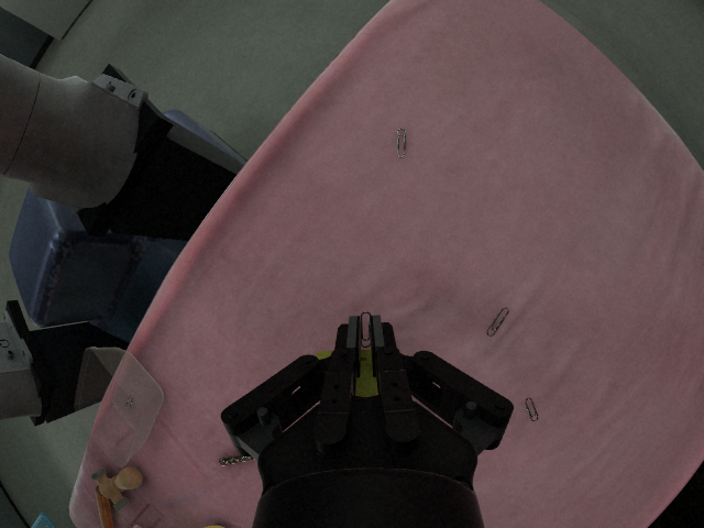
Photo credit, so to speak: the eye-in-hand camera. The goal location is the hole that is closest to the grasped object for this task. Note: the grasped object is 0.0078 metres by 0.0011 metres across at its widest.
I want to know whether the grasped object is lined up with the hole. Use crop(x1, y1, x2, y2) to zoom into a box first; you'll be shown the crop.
crop(290, 250, 410, 370)
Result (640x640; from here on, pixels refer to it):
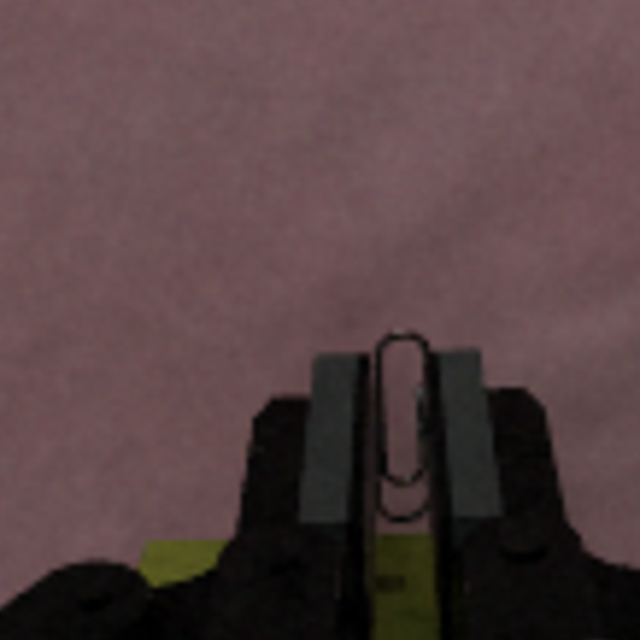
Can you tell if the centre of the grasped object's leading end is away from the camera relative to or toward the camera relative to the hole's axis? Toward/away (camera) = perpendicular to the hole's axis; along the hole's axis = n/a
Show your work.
Leading end at (405, 521), hole at (368, 584)
Gap along the axis ≈ 2.3 mm
Pushed straight in, it lands at (407, 536)
Its miss has a component of 42.2 px away from the camera
Scale that way ≈ 4.81 px/mm
Offset = 42.2 / 4.81 = 8.8 mm
Final answer: away
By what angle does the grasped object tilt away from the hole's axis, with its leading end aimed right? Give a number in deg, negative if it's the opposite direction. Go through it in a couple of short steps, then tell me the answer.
Leading end at (405, 521)
20 mm back along its center line: (400, 390)
If it were straight, that would be at (387, 391)
The difference has a component of 13.0 px right
At about 8.22 px/mm, that's 13.0 / 8.22 = 1.6 mm
Its back end leans asin(1.6 / 20) = 5° that way, so its leading end points left
Final answer: -5
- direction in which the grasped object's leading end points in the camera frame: [0.05, 0.93, 0.36]
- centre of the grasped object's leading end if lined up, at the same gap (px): (366, 570)
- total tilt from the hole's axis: 5°
